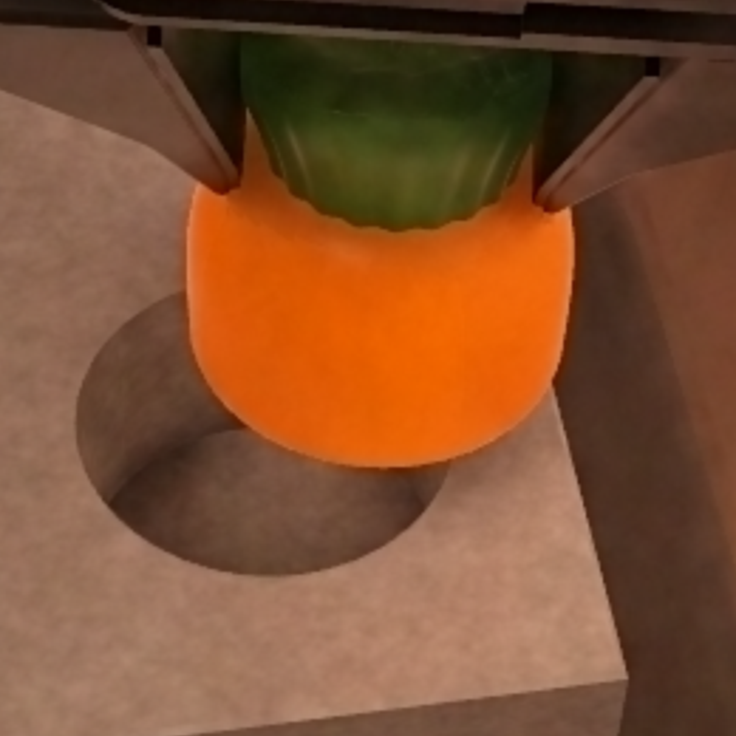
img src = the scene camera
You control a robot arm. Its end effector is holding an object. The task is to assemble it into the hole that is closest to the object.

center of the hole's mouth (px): [266, 420]
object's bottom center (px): [376, 333]
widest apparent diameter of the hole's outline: 381 px
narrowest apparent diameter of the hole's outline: 299 px
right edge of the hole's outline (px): [458, 425]
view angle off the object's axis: 45°
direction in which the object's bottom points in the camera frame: [-0.05, 0.64, 0.76]
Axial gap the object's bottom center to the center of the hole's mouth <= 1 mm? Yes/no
no
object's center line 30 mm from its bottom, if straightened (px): [386, 120]
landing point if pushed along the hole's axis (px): [374, 387]
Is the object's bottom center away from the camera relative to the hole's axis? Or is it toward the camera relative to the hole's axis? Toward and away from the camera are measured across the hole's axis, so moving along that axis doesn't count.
away
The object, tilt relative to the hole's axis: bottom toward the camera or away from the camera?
toward
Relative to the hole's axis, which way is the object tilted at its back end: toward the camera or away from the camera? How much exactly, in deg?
away, 5°
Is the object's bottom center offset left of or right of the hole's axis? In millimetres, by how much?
right, 10.7 mm
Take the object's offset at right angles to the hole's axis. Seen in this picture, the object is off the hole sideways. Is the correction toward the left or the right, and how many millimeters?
Toward the left, 10.7 mm
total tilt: 5°
